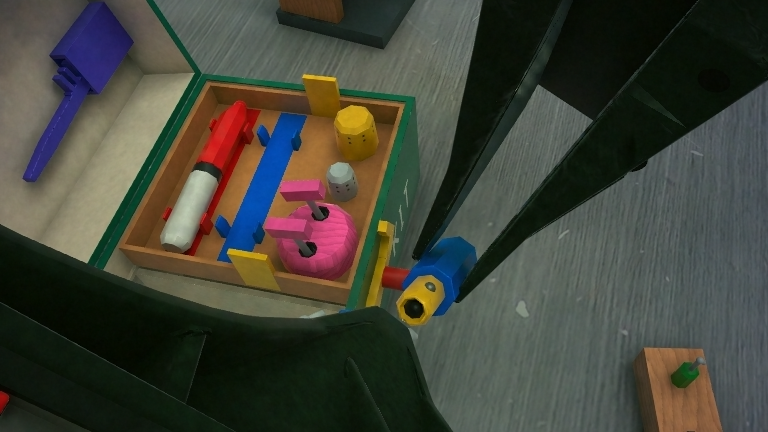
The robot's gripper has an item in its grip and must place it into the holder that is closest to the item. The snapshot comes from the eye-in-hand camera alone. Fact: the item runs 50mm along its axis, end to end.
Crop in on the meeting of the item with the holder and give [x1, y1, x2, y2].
[370, 270, 470, 370]
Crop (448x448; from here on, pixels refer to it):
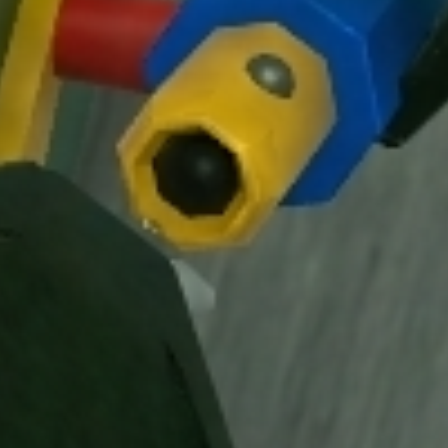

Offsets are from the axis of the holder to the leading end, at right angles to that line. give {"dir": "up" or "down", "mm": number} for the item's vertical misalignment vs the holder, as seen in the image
{"dir": "down", "mm": 6}

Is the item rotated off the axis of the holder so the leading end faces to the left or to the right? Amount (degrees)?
Unclear from this view: somewhere between 13 degrees left and 22 degrees right. I'd look again from closer, or from another side.

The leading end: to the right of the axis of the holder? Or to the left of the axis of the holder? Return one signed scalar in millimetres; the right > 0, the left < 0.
3

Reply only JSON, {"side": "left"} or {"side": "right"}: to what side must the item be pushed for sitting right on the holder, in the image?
{"side": "left"}

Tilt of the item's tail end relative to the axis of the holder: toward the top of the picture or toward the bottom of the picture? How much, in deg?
Hard to tell from this view: probably between 51 degrees up and 16 degrees up. I'd look again from closer, or from another side.
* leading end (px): [205, 299]
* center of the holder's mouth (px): [189, 180]
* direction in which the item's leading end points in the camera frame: [0.57, 0.23, 0.79]
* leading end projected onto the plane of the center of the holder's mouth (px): [227, 266]
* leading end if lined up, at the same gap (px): [166, 211]
